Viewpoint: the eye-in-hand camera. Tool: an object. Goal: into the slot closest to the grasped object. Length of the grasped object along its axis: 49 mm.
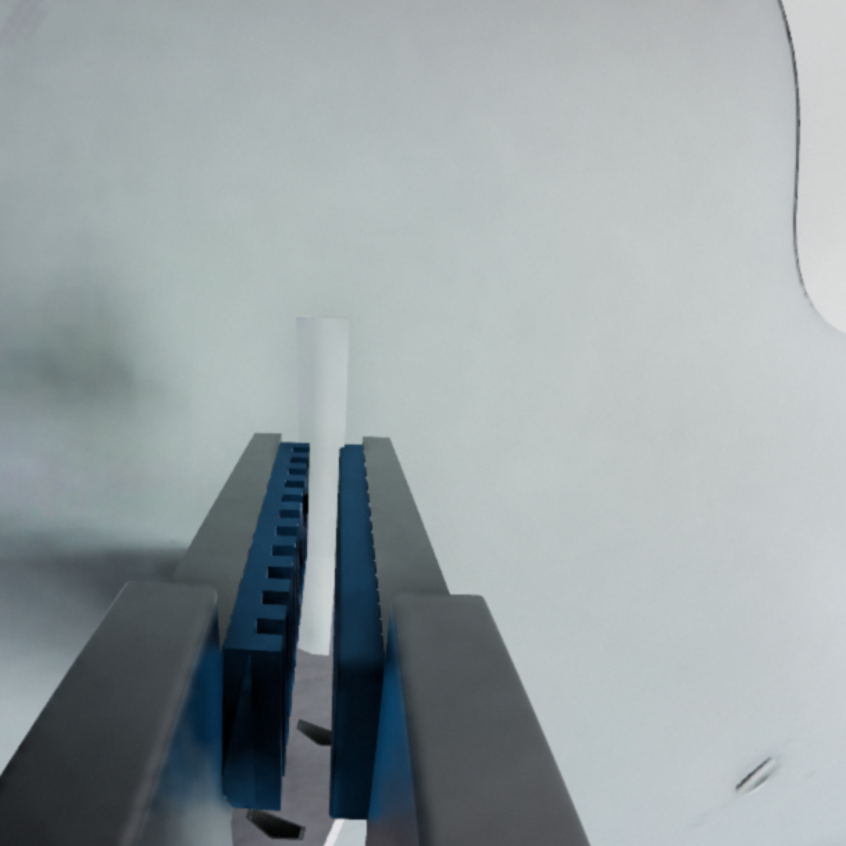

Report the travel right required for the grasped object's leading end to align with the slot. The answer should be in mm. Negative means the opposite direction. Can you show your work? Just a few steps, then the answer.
Leading end at (312, 651), slot at (320, 736)
Gap along the axis ≈ 16.0 mm
Pushed straight in, it lands at (295, 723)
Its miss has a component of 27.3 px left
Scale that way ≈ 6.21 px/mm
Offset = 27.3 / 6.21 = 4.4 mm
So: 4.4
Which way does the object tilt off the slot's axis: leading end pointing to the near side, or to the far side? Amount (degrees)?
Near side, 4°
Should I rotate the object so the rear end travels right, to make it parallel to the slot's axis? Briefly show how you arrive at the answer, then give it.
Leading end at (312, 651)
30 mm back along its center line: (317, 460)
If it were straight, that would be at (353, 471)
The difference has a component of 38.7 px left
At about 7.82 px/mm, that's 38.7 / 7.82 = 4.9 mm
Its rear end leans asin(4.9 / 30) = 9° that way, so its leading end points right
So: Yes
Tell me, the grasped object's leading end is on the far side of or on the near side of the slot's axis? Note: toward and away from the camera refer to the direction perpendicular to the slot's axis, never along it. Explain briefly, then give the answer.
Leading end at (312, 651), slot at (320, 736)
Gap along the axis ≈ 16.0 mm
Pushed straight in, it lands at (295, 723)
Its miss has a component of 6.3 px to the far side
Scale that way ≈ 4.39 px/mm
Offset = 6.3 / 4.39 = 1.4 mm
So: Far side
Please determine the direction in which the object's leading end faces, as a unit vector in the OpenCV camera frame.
[-0.02, 0.94, 0.33]
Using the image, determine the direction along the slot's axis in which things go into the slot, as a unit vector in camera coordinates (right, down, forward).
[-0.17, 0.90, 0.41]
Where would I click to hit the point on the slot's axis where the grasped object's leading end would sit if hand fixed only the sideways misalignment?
(340, 664)
